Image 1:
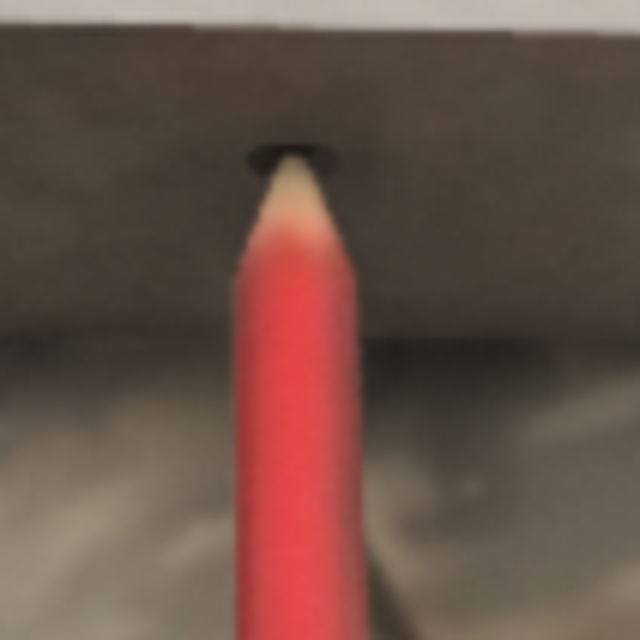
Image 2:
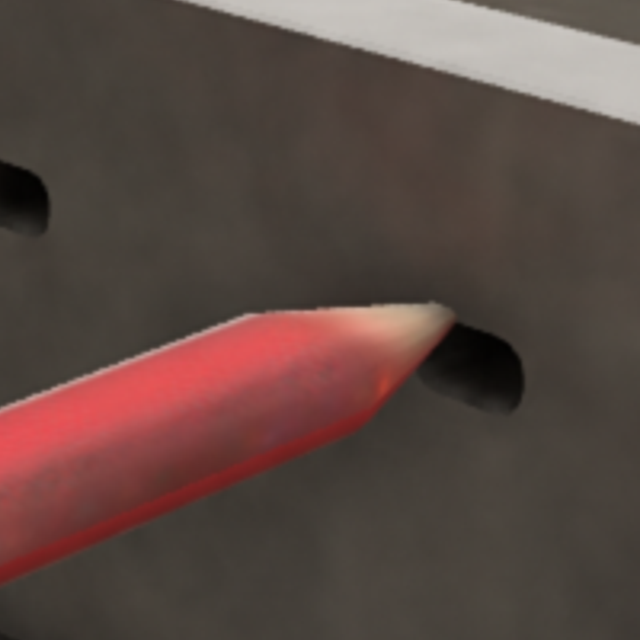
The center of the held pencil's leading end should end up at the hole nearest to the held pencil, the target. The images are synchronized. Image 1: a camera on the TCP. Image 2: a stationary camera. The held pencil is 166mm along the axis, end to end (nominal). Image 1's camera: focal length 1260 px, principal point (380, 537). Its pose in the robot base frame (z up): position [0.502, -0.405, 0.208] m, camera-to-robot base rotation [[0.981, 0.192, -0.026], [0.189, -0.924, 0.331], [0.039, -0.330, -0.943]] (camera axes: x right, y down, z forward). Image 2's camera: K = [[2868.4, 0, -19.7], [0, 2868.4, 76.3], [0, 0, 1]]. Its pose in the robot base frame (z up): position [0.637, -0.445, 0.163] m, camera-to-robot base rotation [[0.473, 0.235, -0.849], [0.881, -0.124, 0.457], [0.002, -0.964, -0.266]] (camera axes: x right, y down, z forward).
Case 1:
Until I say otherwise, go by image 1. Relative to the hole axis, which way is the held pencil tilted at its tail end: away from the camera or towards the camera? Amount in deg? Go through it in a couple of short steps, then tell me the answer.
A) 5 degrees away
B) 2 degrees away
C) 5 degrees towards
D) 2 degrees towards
If it were straight, the held pencil would be seen about 54° from end-on
It's seen about 56° from end-on
Its tail end leans 56 - 54 = 2° away from the camera, so its leading end points towards the camera
=> B
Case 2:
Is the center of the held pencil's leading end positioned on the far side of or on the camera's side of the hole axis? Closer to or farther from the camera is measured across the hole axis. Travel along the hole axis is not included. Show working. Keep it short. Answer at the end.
Image 1: leading end at (293, 159), hole at (294, 161)
Image 2: leading end at (442, 314), hole at (466, 364)
Let g be the gap along the axis, d the offset away from image 1's camera, and s the offset to the right in image 1
s ≈ -0.1 mm
In image 1 it looks -0.3 mm out along the axis: 0.81 g + 0.58 d = -0.3
In image 2 it looks -4.0 mm across the axis (down is positive): 0.84 d + 0.54 s = -4.0
Solving: g = 3.0 mm, d = -4.7 mm
=> camera's side
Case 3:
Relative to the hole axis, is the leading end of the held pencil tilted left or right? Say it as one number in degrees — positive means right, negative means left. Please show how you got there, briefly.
Leading end at (293, 159)
30 mm back along its center line: (298, 413)
If it were straight, that would be at (290, 409)
The difference has a component of 7.3 px right
At about 9.85 px/mm, that's 7.3 / 9.85 = 0.7 mm
Its tail end leans asin(0.7 / 30) = 1° that way, so its leading end points left
=> -1
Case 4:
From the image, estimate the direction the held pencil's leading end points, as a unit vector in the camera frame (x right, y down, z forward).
[-0.04, -0.96, 0.29]
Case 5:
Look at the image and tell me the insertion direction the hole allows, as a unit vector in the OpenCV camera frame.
[-0.01, -0.94, 0.33]
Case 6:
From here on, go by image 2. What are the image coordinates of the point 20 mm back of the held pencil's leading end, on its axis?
(249, 392)
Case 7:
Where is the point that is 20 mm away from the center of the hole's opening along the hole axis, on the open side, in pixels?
(273, 432)
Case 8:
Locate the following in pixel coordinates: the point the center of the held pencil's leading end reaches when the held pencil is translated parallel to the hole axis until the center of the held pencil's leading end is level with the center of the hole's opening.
(469, 305)
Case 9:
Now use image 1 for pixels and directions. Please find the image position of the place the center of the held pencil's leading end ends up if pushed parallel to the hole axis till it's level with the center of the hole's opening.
(293, 136)
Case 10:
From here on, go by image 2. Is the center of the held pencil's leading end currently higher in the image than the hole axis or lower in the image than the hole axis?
higher
